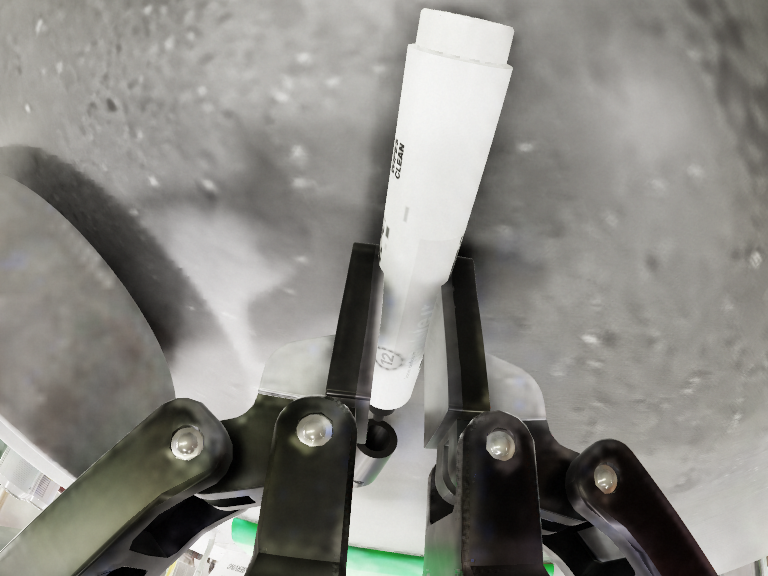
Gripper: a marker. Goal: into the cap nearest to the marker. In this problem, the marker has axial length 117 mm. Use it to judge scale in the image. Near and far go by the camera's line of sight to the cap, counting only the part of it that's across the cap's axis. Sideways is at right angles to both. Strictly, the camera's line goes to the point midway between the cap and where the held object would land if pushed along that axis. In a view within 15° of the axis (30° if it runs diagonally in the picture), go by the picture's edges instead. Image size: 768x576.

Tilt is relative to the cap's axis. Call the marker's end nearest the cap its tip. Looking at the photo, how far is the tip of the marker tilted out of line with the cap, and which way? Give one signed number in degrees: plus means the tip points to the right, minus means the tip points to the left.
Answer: 7°
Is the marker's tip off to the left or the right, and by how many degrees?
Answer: The right, 7°
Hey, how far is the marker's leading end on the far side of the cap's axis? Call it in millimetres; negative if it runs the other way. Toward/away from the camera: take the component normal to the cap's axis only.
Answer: 1
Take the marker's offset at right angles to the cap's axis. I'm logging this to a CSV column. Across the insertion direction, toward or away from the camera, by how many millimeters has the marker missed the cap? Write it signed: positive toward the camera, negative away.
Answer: -1
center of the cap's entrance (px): [376, 438]
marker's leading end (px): [377, 419]
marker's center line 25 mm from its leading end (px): [387, 379]
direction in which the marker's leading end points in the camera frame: [-0.13, 0.73, 0.67]
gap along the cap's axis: 10 mm
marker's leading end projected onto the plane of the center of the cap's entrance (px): [370, 431]
